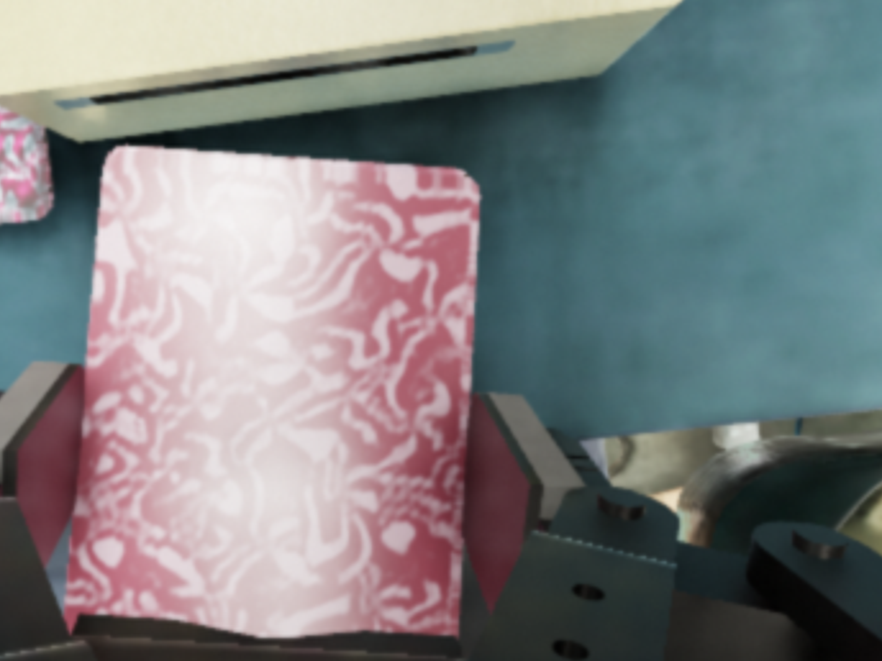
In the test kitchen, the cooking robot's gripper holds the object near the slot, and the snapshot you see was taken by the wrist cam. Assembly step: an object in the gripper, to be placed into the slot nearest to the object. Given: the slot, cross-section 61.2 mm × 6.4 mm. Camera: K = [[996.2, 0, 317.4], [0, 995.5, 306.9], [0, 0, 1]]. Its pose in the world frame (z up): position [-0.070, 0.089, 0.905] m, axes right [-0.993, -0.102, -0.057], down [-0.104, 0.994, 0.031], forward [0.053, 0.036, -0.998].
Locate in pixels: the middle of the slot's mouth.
[282, 76]
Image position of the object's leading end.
[292, 155]
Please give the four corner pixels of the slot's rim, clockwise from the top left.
[86, 97], [478, 45], [474, 55], [97, 104]
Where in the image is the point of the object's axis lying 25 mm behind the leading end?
[282, 314]
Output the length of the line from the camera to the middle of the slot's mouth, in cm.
16.1 cm
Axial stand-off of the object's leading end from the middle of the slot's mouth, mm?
12.8 mm
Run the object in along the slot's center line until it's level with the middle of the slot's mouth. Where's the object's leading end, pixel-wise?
[283, 73]
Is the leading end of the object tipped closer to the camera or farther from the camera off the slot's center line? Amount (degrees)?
7° farther
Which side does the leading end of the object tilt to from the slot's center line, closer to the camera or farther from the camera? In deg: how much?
7° farther
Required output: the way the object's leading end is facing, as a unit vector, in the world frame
[0.05, -0.99, -0.13]
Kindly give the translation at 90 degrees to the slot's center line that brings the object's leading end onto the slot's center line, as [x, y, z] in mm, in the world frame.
[0.3, 0.1, -2.2]
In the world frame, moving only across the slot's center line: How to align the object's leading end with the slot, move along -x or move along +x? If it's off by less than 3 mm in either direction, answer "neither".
neither
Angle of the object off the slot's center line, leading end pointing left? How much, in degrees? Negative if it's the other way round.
-10
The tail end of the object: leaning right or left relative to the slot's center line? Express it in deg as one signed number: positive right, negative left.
-10
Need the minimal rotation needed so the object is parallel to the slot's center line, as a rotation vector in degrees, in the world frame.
[-7, -2, 10]
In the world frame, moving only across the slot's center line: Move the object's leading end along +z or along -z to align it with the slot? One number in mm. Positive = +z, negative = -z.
-2.2
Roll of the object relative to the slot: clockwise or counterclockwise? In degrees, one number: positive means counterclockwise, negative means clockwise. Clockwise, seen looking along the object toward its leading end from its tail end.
-6
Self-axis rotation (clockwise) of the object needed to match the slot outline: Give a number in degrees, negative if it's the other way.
-6
